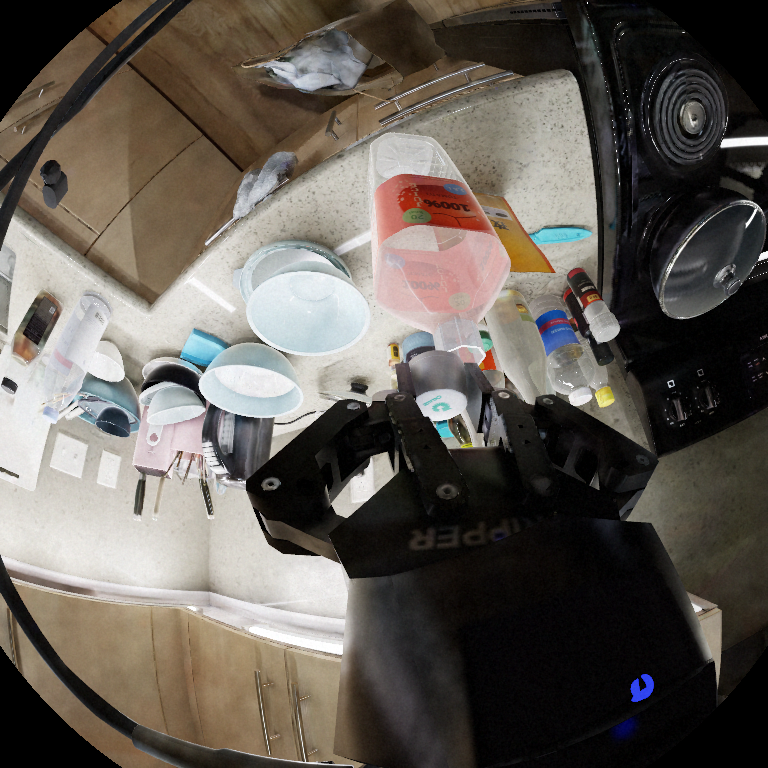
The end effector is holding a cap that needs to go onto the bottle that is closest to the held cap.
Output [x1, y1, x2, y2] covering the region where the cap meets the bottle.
[370, 290, 540, 460]
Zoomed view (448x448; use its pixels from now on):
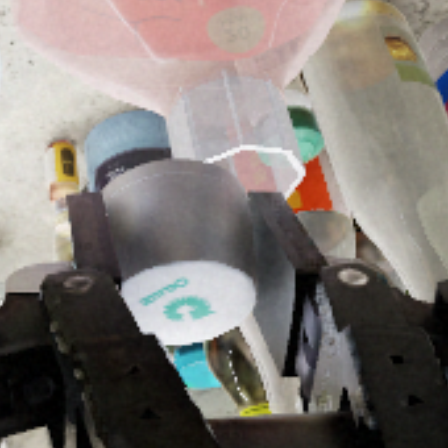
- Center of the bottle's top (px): (243, 183)
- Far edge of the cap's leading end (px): (181, 258)
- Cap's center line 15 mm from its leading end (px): (178, 271)
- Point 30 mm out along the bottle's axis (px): (271, 311)
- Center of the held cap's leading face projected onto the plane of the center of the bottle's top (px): (166, 191)

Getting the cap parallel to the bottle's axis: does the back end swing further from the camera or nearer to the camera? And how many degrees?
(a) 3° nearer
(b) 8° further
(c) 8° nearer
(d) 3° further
b

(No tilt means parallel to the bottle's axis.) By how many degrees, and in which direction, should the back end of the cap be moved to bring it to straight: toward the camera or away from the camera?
8°, away from the camera

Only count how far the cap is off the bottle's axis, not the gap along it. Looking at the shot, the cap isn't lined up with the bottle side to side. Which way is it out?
Left
